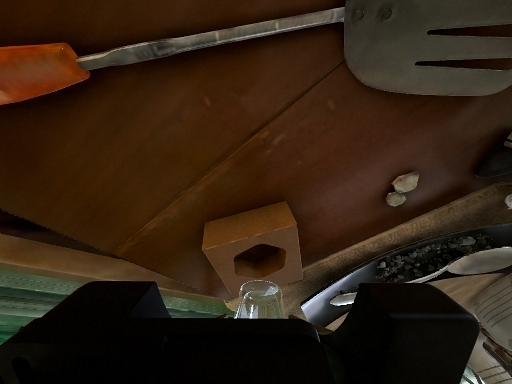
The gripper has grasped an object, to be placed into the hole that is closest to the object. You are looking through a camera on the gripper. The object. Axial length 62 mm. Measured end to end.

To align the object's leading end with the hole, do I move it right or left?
Right
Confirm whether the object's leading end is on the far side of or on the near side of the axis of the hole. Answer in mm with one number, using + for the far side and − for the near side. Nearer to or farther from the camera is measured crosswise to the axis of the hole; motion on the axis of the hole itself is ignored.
31
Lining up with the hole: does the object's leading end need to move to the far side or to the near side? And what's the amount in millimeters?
Near side, 31 mm
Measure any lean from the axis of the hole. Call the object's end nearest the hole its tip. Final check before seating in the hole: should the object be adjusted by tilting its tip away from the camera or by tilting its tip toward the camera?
It should be adjusted by tilting its tip 4° away from the camera.
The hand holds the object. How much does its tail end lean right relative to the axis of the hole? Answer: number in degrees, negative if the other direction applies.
-13
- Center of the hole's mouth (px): x=260, y=262
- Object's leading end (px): x=260, y=288
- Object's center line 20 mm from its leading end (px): x=259, y=315
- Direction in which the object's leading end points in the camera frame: [0.06, -0.64, 0.77]
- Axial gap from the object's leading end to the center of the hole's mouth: 5 mm
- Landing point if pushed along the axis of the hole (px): x=259, y=283
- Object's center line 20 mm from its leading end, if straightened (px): x=265, y=314
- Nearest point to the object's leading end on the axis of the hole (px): x=261, y=268
